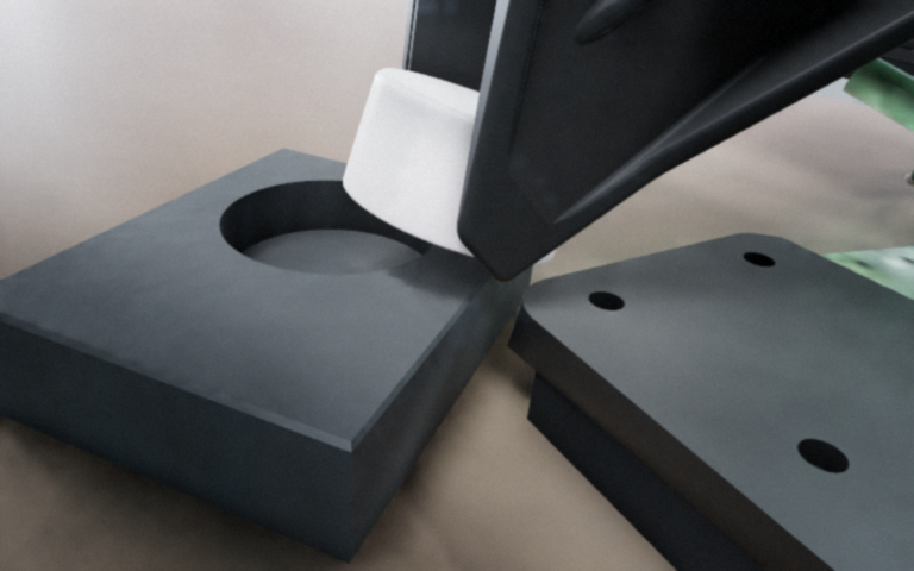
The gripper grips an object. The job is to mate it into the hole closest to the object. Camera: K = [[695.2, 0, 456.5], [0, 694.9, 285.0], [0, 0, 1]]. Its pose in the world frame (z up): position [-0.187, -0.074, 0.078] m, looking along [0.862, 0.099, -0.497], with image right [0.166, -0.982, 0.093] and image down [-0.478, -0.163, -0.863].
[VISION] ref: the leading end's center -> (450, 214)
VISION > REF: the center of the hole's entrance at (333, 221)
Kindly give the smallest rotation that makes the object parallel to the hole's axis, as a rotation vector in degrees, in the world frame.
[-13, -10, 0]

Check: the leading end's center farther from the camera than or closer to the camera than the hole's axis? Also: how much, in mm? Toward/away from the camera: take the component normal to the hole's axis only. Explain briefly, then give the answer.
Leading end at (450, 214), hole at (333, 221)
Gap along the axis ≈ 7.8 mm
Pushed straight in, it lands at (446, 253)
Its miss has a component of 26.4 px closer to the camera
Scale that way ≈ 2.36 px/mm
Offset = 26.4 / 2.36 = 11.2 mm
Answer: 11.2 mm closer

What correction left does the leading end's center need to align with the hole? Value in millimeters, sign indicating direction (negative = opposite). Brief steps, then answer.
Leading end at (450, 214), hole at (333, 221)
Gap along the axis ≈ 7.8 mm
Pushed straight in, it lands at (446, 253)
Its miss has a component of 114.3 px right
Scale that way ≈ 5.36 px/mm
Offset = 114.3 / 5.36 = 21.3 mm
Answer: +21.3

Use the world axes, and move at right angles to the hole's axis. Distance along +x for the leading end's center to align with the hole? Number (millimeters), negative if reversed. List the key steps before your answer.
Move right ≈ -21.3 mm, along [0.23, -0.97, 0.00]
Move farther from the camera ≈ 11.2 mm, along [0.97, 0.23, 0.00]
x: -21.3 × 0.23 + 11.2 × 0.97 = 6.0 mm
Answer: +6.0

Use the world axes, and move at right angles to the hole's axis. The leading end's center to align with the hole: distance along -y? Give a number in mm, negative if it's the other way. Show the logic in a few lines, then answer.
Move right ≈ -21.3 mm, along [0.23, -0.97, 0.00]
Move farther from the camera ≈ 11.2 mm, along [0.97, 0.23, 0.00]
y: -21.3 × -0.97 + 11.2 × 0.23 = 23.2 mm
Answer: -23.2

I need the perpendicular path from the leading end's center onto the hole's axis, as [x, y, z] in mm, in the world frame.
[6.0, 23.3, 0.0]

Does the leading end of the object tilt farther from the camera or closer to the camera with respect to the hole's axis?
Closer

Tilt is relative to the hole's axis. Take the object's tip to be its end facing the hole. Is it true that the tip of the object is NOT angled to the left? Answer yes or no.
no

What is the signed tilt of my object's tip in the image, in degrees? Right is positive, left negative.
-15°

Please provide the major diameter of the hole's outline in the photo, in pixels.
221

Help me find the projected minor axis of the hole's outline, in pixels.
94

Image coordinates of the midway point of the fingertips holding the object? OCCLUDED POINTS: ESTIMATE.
(441, 212)

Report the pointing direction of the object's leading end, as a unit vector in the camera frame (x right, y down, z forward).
[-0.33, 0.88, 0.35]

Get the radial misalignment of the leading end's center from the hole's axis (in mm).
24.1
